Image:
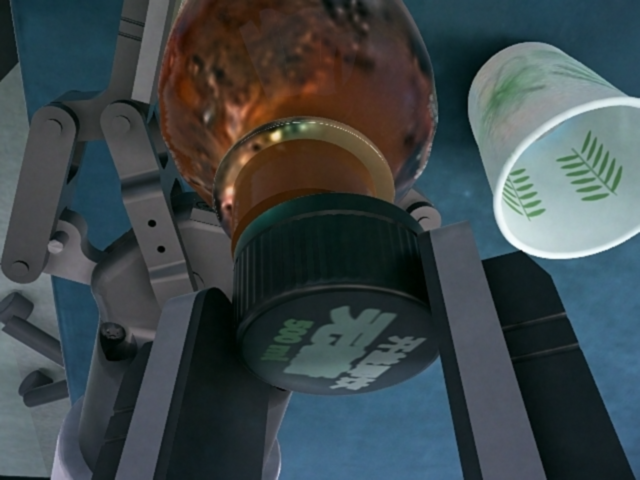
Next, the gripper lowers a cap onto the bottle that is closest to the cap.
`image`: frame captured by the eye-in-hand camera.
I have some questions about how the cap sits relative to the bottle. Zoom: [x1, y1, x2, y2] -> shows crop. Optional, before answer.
[160, 110, 520, 470]
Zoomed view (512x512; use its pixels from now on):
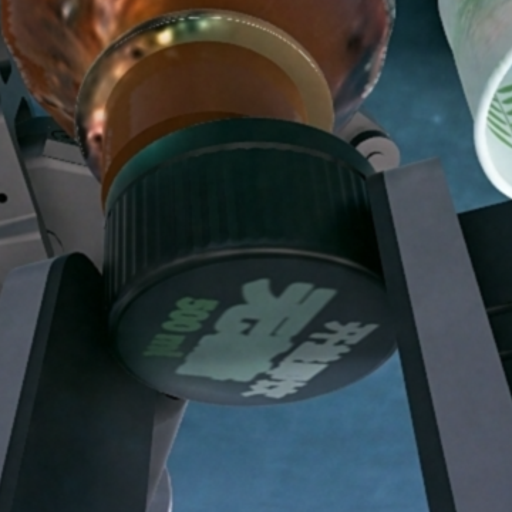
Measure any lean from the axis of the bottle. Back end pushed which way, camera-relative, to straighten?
Toward the camera.
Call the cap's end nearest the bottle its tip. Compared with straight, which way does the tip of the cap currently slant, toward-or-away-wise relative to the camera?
Toward the camera
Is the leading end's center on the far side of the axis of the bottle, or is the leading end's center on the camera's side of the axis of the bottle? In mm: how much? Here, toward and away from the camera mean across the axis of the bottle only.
0.5 mm to the camera's side
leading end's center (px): (245, 215)
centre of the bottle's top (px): (211, 203)
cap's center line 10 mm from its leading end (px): (249, 290)
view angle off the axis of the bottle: 40 deg
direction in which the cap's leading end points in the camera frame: [-0.03, -0.75, 0.66]
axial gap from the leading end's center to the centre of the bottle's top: 3.0 mm
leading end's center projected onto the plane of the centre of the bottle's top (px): (243, 197)
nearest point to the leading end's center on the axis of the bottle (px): (211, 220)
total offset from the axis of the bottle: 3.8 mm
